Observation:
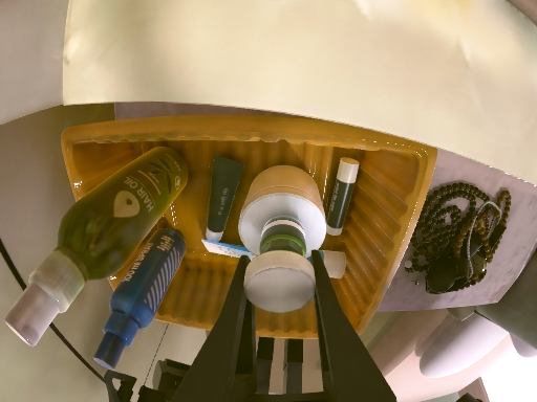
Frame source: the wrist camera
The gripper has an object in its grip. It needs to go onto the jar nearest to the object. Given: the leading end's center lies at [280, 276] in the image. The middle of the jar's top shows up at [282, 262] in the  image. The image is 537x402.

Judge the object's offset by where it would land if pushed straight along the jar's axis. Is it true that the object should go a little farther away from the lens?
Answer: Yes
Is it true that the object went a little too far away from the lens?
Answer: No
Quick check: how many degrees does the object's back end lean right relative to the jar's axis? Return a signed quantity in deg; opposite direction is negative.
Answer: 2.3
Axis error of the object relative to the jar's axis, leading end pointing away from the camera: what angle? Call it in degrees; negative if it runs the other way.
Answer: 2.4
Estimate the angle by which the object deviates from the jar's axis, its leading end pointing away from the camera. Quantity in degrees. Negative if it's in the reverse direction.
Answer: 2.4
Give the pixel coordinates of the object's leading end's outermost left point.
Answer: [245, 275]
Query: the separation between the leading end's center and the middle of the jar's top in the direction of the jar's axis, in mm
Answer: 28.2 mm
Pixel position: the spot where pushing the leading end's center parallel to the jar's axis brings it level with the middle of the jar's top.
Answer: [282, 240]
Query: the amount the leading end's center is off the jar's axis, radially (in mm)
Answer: 16.5 mm
